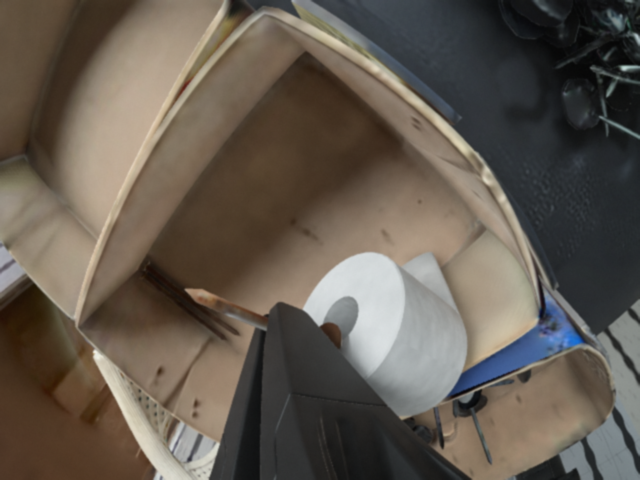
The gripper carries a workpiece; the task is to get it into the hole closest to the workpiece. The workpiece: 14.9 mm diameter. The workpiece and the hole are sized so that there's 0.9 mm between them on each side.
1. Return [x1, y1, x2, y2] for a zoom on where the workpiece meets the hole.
[110, 190, 370, 450]
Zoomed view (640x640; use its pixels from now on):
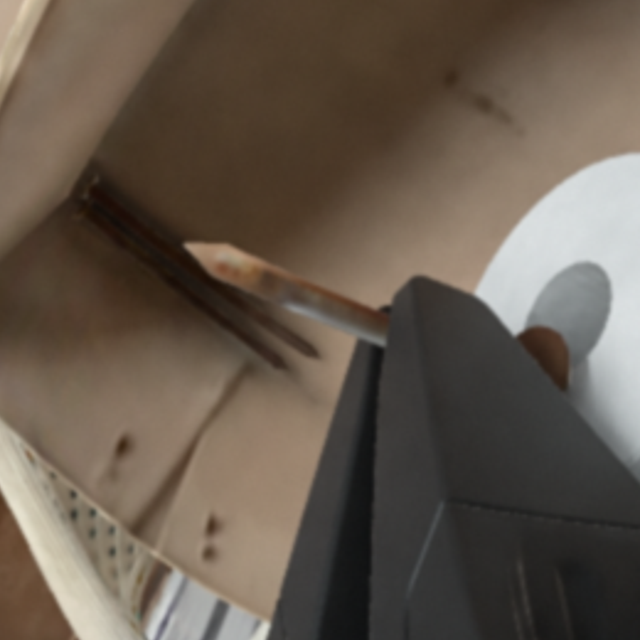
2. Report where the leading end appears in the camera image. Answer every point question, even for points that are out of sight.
(534, 386)
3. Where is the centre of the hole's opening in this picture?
(565, 318)
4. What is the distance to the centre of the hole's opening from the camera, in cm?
10.0 cm
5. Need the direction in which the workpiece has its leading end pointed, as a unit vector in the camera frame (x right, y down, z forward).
[0.77, 0.45, 0.45]
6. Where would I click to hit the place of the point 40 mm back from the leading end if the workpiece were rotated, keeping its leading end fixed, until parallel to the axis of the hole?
(241, 242)
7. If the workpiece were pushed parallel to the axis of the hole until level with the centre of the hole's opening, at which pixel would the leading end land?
(552, 394)
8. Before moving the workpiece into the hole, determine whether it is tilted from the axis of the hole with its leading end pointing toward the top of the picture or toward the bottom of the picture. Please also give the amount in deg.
Up, 4°
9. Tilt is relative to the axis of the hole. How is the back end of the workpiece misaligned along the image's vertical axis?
Tilted down
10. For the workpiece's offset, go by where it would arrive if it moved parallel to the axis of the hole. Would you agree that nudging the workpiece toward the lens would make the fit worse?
Yes
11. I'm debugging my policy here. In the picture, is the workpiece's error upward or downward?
Downward
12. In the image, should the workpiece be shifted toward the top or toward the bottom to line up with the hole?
Toward the top
